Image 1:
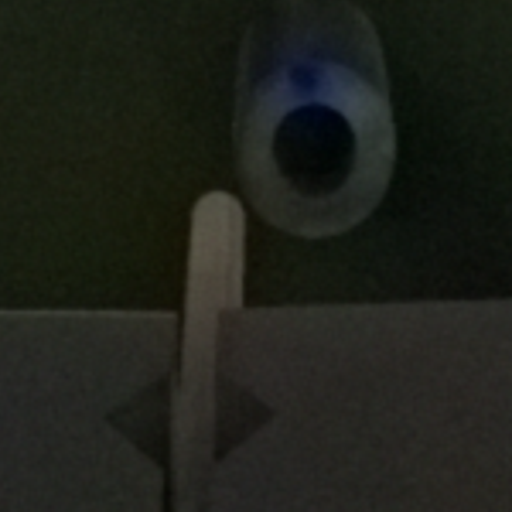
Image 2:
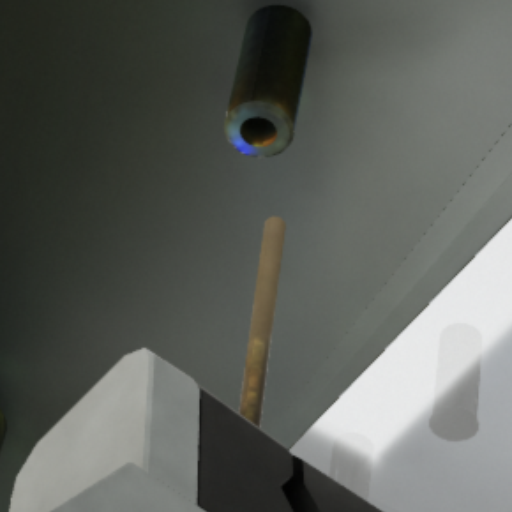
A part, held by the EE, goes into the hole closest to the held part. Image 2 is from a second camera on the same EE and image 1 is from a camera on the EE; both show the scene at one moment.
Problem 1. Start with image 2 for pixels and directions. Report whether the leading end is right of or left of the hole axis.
Right

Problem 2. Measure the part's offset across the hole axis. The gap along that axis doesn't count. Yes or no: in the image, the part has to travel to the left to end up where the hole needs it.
Yes

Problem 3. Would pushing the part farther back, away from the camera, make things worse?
Yes

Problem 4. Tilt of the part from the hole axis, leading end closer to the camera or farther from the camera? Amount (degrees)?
3 degrees farther

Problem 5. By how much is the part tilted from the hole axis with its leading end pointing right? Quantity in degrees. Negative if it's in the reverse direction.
-2

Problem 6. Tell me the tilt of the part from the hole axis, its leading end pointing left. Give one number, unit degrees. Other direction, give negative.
2

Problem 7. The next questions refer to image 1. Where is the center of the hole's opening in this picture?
(314, 150)

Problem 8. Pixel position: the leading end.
(218, 216)

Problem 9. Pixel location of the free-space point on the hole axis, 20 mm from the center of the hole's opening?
(320, 288)

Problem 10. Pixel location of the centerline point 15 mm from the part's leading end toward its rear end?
(210, 366)

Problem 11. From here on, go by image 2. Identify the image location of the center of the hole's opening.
(258, 132)

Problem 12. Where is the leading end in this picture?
(275, 223)

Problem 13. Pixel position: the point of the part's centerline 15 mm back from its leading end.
(261, 327)

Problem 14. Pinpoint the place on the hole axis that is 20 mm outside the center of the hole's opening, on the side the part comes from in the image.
(230, 270)

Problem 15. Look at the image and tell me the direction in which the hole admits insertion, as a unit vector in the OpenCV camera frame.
[0.13, -0.66, 0.74]

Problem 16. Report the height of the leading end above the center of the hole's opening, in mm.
10

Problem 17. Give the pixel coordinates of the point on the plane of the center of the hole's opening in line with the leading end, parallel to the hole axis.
(288, 154)

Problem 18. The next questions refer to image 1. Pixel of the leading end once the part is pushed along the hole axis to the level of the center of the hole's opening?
(223, 151)

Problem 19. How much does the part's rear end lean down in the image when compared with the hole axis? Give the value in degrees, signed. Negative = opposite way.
4

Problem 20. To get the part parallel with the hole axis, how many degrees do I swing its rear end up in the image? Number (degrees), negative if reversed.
4
